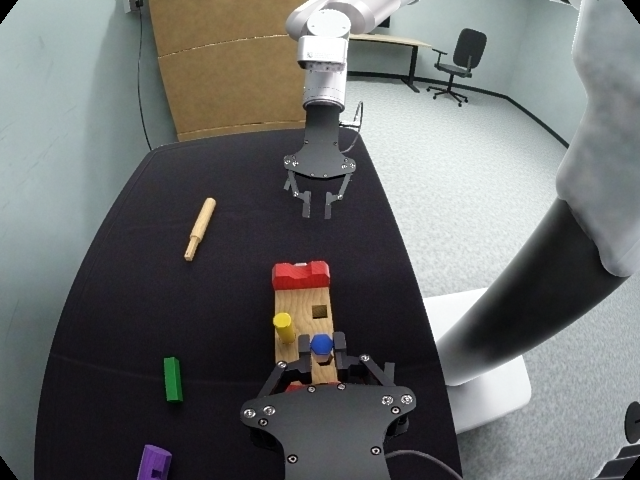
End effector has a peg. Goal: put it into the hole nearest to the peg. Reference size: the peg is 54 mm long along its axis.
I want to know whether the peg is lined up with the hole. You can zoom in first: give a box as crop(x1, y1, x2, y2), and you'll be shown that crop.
crop(280, 300, 380, 400)
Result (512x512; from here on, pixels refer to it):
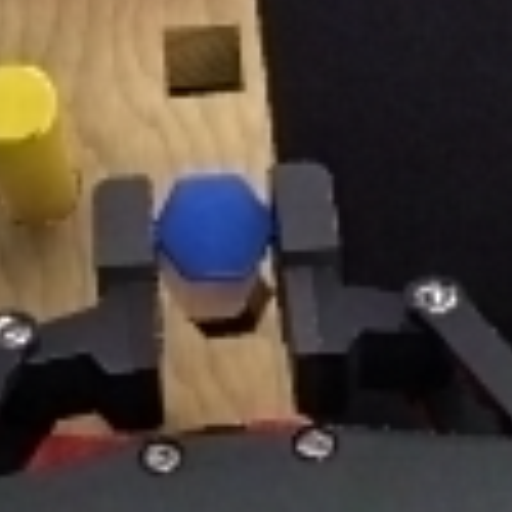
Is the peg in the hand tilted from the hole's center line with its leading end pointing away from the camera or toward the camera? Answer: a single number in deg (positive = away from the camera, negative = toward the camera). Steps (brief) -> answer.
If it were straight, the peg would be seen about 16° from end-on
It's seen about 7° from end-on
Its tail end leans 16 - 7 = 9° toward the camera, so its leading end points away from the camera
=> 9
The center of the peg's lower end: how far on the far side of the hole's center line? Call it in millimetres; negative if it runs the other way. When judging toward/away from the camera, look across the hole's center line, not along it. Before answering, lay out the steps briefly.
Leading end at (210, 277), hole at (225, 297)
Gap along the axis ≈ 20.4 mm
Pushed straight in, it lands at (209, 307)
Its miss has a component of 10.4 px toward the camera
Scale that way ≈ 5.07 px/mm
Offset = 10.4 / 5.07 = 2.1 mm
=> -2.1
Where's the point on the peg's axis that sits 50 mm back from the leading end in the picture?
(213, 231)
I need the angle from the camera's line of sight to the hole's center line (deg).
15°
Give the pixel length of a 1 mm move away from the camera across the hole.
5.1
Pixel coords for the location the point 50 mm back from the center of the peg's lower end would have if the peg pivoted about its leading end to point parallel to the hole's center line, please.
(212, 177)
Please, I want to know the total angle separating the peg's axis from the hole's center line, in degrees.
9°
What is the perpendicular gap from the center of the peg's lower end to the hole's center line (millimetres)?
3.6 mm
